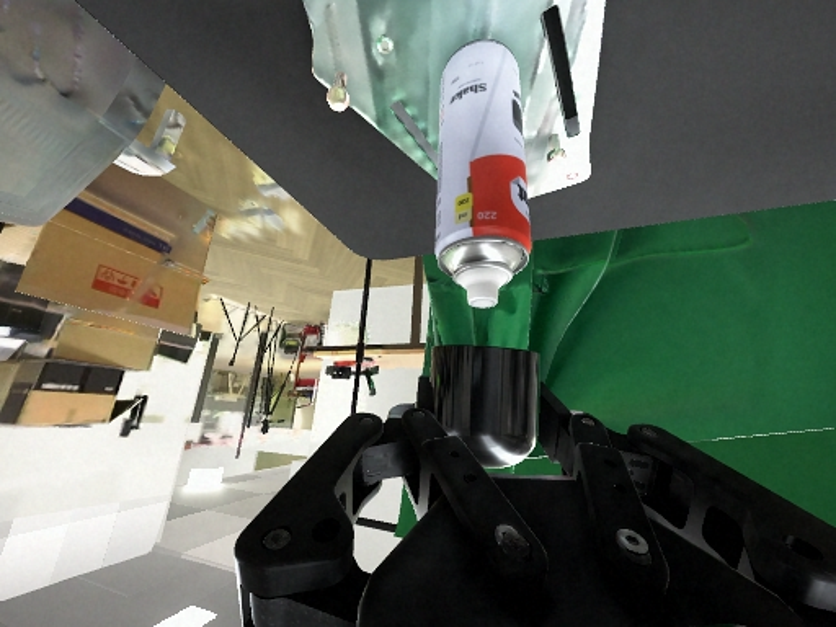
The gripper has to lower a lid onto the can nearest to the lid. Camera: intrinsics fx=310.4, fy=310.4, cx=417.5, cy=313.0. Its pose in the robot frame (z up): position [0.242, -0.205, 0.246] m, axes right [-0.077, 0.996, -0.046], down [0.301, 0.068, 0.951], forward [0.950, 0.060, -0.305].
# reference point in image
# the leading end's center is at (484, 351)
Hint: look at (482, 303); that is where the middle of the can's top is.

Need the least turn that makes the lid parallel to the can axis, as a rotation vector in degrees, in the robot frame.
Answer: [-1, -7, 0]
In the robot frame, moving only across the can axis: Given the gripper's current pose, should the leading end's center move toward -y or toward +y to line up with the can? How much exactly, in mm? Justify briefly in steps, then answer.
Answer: Move to the right ≈ -0.3 mm, along [-0.28, 0.96, 0.00]
Move further from the camera ≈ 0.0 mm, along [0.96, 0.28, 0.00]
y: -0.3 × 0.96 + 0.0 × 0.28 = -0.3 mm
Answer: -y, 0.3 mm
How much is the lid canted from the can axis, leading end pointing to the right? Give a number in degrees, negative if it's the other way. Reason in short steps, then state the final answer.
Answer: Leading end at (484, 351)
50 mm back along its center line: (480, 455)
If it were straight, that would be at (486, 458)
The difference has a component of 6.2 px to the left
At about 2.18 px/mm, that's 6.2 / 2.18 = 2.8 mm
Its tail end leans asin(2.8 / 50) = 3° that way, so its leading end points to the right
Answer: 3
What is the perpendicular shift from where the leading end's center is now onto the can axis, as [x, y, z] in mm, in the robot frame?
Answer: [0.1, -0.3, 0.0]
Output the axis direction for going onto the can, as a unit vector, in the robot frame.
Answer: [0.00, 0.00, -1.00]
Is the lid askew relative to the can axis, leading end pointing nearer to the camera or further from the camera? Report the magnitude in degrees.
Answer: nearer, 6 degrees
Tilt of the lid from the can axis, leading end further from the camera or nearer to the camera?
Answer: nearer
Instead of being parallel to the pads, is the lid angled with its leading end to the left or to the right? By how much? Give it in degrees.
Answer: right, 2 degrees
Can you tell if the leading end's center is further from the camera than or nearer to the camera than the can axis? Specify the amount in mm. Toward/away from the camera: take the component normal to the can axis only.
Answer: Hard to tell from this view: somewhere between 4.0 mm nearer and 8.0 mm further. A closer look or another angle would help.
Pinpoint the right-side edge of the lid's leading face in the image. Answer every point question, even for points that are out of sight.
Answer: (539, 354)
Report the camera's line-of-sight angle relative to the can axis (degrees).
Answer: 70 degrees
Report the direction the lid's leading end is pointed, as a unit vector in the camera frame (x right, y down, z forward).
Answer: [0.08, -0.98, 0.19]
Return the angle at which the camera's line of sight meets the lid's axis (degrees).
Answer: 85 degrees
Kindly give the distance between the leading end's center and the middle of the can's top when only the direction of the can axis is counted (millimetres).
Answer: 25.7 mm
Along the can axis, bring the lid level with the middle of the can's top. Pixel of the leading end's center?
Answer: (483, 303)
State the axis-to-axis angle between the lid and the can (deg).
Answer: 7 degrees
